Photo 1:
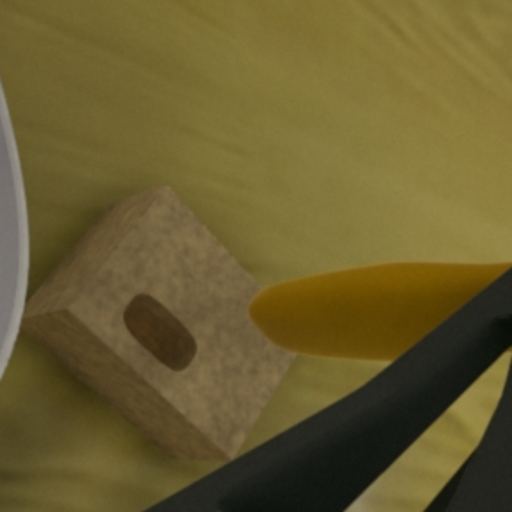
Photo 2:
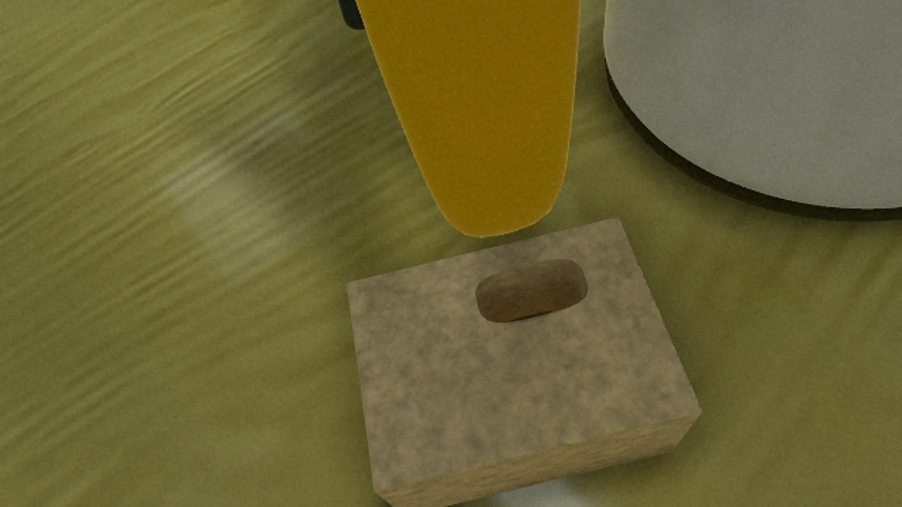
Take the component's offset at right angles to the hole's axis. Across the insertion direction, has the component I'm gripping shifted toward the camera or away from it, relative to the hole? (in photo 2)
It has shifted toward the camera.

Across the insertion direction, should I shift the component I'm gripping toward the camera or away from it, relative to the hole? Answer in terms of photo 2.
I should shift it away from the camera.

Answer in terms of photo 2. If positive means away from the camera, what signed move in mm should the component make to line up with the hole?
+5.1 mm

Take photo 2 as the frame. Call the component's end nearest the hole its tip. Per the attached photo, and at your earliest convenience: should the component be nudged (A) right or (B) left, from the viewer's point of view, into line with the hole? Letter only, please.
A

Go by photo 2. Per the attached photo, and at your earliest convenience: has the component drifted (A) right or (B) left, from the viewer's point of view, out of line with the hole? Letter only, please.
B

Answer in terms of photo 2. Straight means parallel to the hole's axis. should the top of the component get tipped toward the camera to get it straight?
yes

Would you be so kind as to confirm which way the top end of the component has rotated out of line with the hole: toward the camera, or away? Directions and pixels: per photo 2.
Away

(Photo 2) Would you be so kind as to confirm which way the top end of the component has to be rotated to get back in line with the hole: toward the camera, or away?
Toward

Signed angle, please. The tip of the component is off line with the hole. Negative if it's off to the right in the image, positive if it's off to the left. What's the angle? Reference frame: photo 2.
-2°

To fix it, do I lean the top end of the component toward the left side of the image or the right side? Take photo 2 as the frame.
Right side
